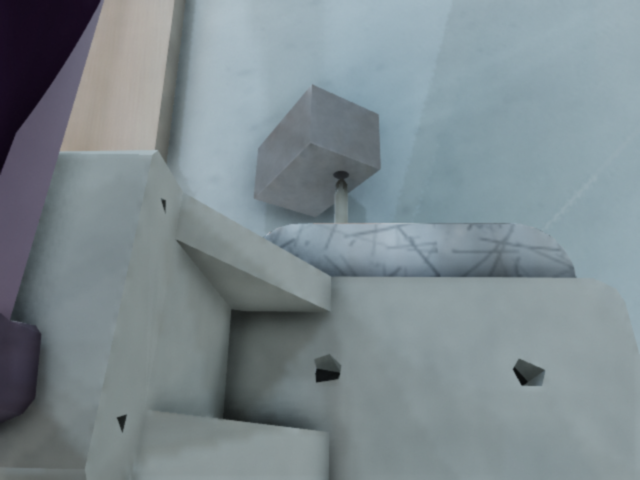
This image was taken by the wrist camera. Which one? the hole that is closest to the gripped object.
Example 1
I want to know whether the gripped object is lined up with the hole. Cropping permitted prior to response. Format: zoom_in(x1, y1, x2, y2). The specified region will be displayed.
zoom_in(300, 140, 400, 240)
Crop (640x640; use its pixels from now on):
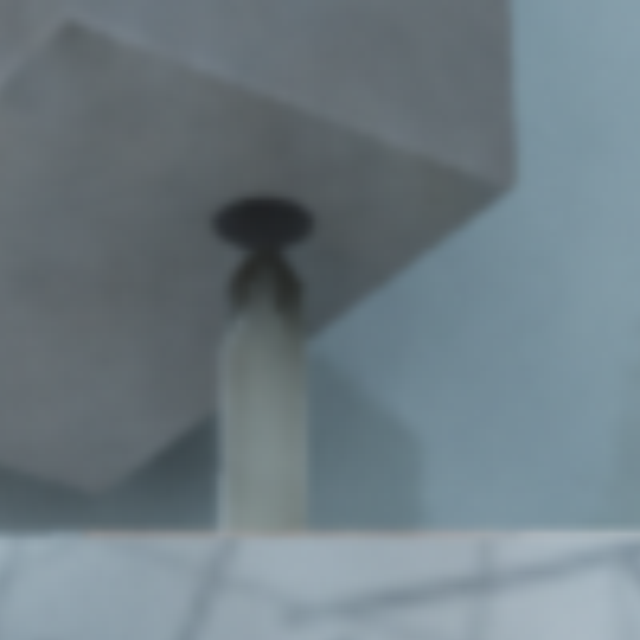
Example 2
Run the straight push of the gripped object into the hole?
Yes. It's lined up and straight, so slide it straight in.
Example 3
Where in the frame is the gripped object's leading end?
[265, 250]
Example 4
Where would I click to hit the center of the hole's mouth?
[263, 224]
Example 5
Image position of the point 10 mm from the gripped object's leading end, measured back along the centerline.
[264, 388]
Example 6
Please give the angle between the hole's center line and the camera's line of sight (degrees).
58
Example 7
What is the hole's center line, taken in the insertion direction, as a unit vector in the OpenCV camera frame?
[0.02, -0.91, 0.41]
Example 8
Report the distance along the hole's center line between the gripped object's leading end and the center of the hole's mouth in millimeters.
2 mm
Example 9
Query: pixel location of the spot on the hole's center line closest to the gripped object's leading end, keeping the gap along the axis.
[263, 253]
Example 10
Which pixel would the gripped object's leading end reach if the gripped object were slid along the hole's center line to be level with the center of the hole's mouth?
[265, 221]
